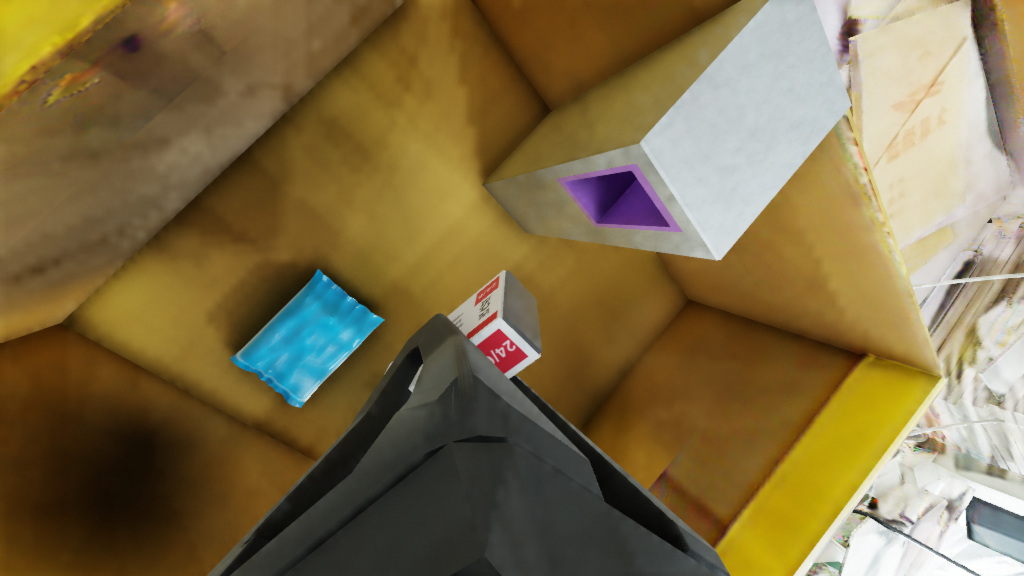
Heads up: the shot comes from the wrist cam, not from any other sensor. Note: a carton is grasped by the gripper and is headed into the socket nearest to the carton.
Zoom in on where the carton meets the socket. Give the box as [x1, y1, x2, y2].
[290, 80, 760, 550]
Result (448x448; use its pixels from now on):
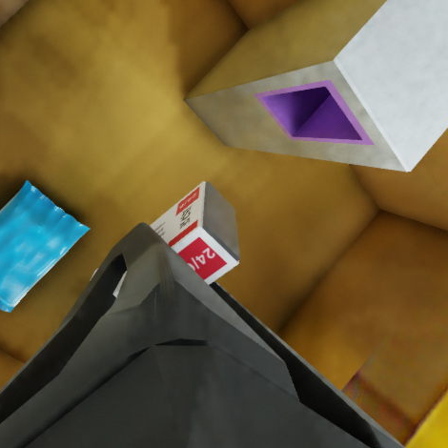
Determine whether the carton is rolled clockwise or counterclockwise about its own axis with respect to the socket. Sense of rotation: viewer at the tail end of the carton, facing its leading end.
counterclockwise
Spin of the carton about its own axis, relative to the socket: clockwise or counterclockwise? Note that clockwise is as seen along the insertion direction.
counterclockwise
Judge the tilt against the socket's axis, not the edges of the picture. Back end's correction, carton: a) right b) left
a
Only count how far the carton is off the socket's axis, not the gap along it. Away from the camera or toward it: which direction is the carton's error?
Away from the camera.
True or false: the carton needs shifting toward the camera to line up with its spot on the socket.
True
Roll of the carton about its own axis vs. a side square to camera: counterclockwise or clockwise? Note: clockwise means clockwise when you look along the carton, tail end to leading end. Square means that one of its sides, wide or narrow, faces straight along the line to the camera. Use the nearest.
clockwise
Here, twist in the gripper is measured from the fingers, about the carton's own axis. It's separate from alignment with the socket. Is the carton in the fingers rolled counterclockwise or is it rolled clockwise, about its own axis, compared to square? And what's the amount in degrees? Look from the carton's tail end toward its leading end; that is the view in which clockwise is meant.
8° counterclockwise
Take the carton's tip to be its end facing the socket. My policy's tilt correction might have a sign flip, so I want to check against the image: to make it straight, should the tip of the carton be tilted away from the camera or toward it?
The tip should be tilted away from the camera.
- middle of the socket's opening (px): (305, 116)
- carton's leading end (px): (222, 215)
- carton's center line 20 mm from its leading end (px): (171, 254)
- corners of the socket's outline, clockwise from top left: (260, 97), (325, 86), (363, 140), (292, 136)
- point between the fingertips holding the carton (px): (150, 251)
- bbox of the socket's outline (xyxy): [260, 86, 363, 140]
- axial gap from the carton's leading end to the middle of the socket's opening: 34.8 mm
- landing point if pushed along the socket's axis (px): (302, 126)
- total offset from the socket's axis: 6.8 mm
